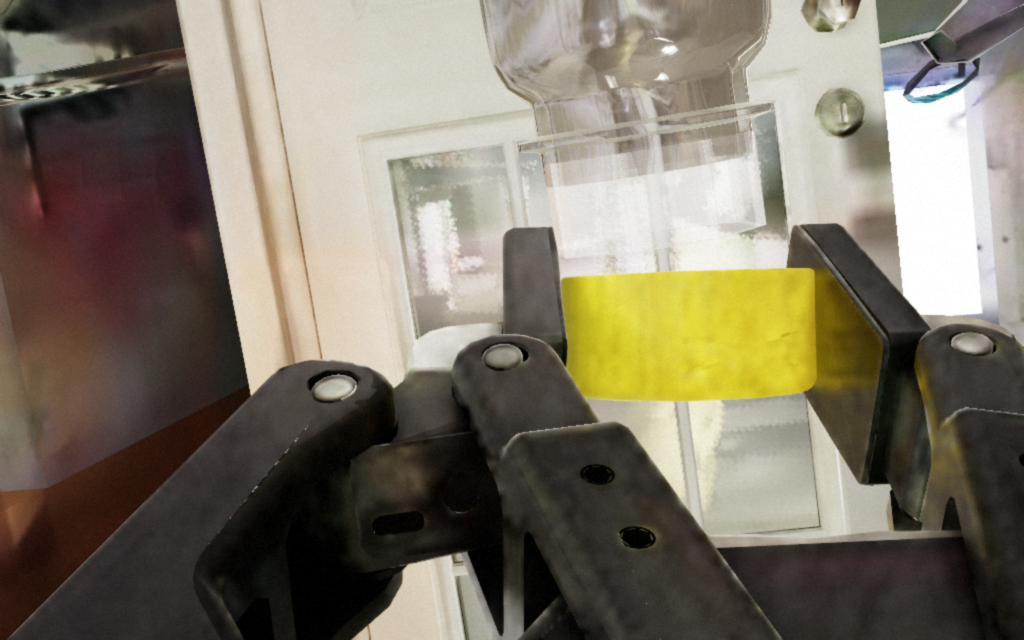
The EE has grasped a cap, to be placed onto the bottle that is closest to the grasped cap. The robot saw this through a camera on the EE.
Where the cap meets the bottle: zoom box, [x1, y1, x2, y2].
[490, 50, 920, 480]
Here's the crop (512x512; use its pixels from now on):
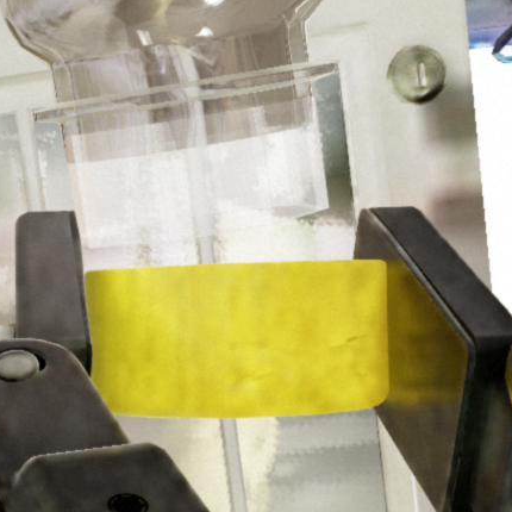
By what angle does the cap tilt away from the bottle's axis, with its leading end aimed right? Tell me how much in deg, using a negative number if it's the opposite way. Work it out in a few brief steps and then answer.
Leading end at (232, 266)
10 mm back along its center line: (235, 352)
If it were straight, that would be at (243, 350)
The difference has a component of 8.5 px left
At about 8.72 px/mm, that's 8.5 / 8.72 = 1.0 mm
Its back end leans asin(1.0 / 10) = 6° that way, so its leading end points right
Answer: 6
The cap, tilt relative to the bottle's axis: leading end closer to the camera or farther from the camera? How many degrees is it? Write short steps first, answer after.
Leading end at (232, 266)
10 mm back along its center line: (235, 352)
If it were straight, that would be at (243, 350)
The difference has a component of 2.3 px closer to the camera
At about 1.61 px/mm, that's 2.3 / 1.61 = 1.4 mm
Its back end leans asin(1.4 / 10) = 8° that way, so its leading end points farther from the camera
Answer: 8 degrees farther
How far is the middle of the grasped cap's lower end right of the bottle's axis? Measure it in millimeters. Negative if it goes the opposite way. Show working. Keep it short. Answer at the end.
Leading end at (232, 266), bottle at (201, 226)
Gap along the axis ≈ 5.1 mm
Pushed straight on, it lands at (227, 222)
Its miss has a component of 26.4 px right
Scale that way ≈ 8.79 px/mm
Offset = 26.4 / 8.79 = 3.0 mm
Answer: 3.0
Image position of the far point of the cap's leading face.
(229, 268)
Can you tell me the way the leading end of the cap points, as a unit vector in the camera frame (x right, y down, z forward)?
[-0.03, -1.00, -0.02]
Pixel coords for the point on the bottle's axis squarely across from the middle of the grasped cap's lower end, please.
(206, 269)
